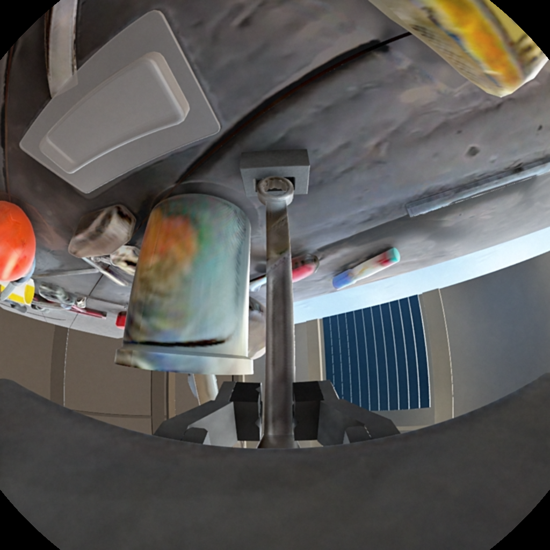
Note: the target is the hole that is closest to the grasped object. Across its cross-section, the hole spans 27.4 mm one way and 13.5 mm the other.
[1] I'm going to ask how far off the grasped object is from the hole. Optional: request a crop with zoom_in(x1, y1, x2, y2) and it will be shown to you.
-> zoom_in(170, 140, 340, 310)
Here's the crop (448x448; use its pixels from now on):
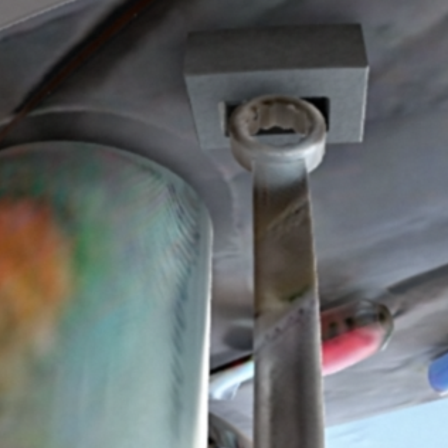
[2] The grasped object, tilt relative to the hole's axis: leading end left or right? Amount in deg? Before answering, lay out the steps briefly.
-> Leading end at [275, 105]
50 mm back along its center line: [277, 271]
If it were straight, that would be at [280, 285]
The difference has a component of 3.4 px left
At about 5.08 px/mm, that's 3.4 / 5.08 = 0.7 mm
Its tail end leans asin(0.7 / 50) = 1° that way, so its leading end points right
Final answer: right, 1°
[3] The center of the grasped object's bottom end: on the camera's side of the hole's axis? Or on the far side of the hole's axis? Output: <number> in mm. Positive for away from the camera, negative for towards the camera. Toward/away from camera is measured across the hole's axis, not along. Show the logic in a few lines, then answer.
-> Leading end at [275, 105], hole at [275, 117]
Gap along the axis ≈ 1.7 mm
Pushed straight in, it lands at [275, 100]
Its miss has a component of 16.2 px towards the camera
Scale that way ≈ 2.76 px/mm
Offset = 16.2 / 2.76 = 5.9 mm
Final answer: -5.9
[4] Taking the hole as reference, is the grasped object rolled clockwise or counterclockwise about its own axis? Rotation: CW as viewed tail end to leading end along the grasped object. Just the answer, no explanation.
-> clockwise
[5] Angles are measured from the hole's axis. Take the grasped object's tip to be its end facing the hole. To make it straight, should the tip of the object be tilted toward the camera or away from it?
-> The tip should be tilted 6° toward the camera.
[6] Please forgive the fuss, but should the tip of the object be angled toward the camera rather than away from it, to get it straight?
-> Yes
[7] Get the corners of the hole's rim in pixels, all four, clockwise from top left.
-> [217, 101], [330, 96], [329, 132], [223, 137]
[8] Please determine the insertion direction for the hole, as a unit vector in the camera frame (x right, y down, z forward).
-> [-0.02, -0.93, 0.37]
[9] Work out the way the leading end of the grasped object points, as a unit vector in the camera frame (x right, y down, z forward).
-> [-0.01, -0.88, 0.47]
